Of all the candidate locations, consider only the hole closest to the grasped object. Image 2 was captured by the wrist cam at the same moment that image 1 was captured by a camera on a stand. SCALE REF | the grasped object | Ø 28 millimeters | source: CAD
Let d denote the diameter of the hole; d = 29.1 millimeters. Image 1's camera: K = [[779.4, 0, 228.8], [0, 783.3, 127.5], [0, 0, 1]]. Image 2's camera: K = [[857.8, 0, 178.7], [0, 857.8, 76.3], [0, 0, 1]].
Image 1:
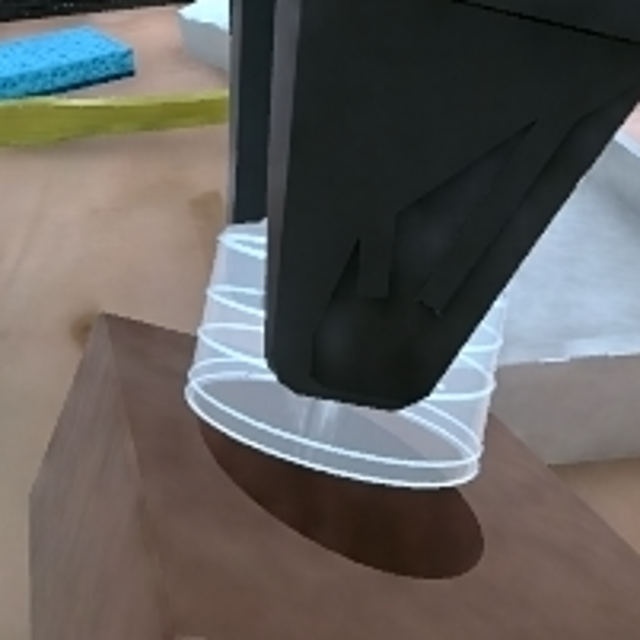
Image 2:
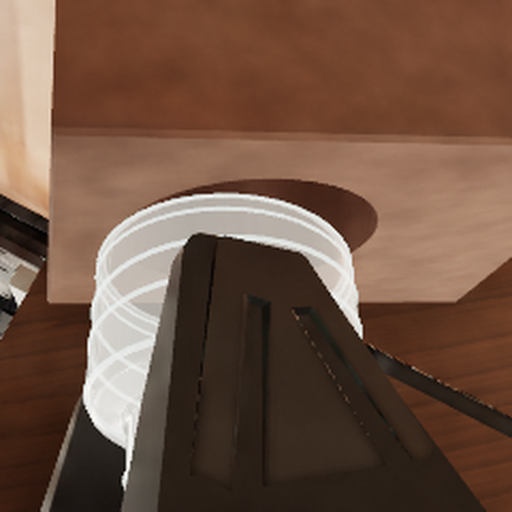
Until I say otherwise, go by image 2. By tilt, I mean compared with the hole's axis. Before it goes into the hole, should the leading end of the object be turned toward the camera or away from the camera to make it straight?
toward

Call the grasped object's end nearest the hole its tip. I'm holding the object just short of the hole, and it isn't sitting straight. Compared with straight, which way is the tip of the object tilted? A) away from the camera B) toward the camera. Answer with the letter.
A

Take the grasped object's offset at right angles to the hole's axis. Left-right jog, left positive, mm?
-2.9 mm

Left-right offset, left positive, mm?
2.9 mm

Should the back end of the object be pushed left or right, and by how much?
Right, 3°

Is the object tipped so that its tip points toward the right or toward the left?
Its tip points toward the right.
